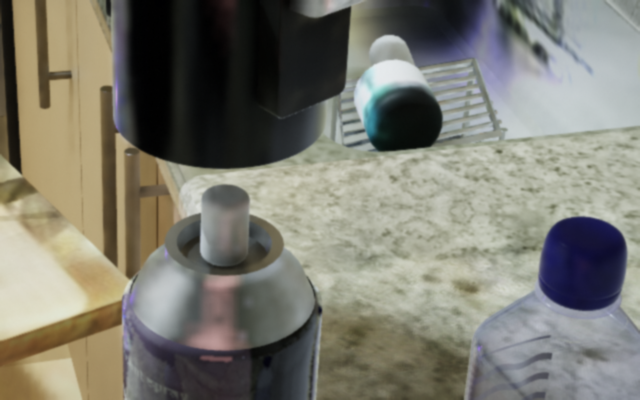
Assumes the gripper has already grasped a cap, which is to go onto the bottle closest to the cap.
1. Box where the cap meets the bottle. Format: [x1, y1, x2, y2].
[50, 0, 420, 370]
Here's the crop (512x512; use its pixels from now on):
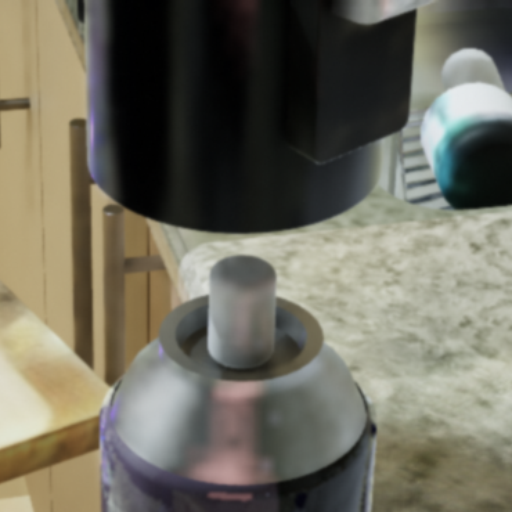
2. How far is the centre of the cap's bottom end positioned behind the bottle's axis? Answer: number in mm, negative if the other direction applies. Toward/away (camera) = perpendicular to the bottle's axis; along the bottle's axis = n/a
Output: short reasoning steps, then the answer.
Leading end at (235, 158), bottle at (242, 269)
Gap along the axis ≈ 19.7 mm
Pushed straight on, it lands at (233, 255)
Its miss has a component of 13.7 px away from the viewer
Scale that way ≈ 2.88 px/mm
Offset = 13.7 / 2.88 = 4.8 mm
=> +4.8
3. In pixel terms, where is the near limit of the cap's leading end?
(233, 234)
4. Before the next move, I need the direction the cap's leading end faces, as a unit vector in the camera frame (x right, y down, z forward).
[-0.05, 0.85, 0.53]
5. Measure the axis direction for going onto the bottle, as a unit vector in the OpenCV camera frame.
[-0.06, 0.85, 0.52]
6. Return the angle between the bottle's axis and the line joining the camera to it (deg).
59 deg
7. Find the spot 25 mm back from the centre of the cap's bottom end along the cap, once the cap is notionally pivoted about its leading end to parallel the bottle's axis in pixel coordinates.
(238, 28)
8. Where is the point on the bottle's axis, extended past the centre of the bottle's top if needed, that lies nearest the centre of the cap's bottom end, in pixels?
(245, 172)
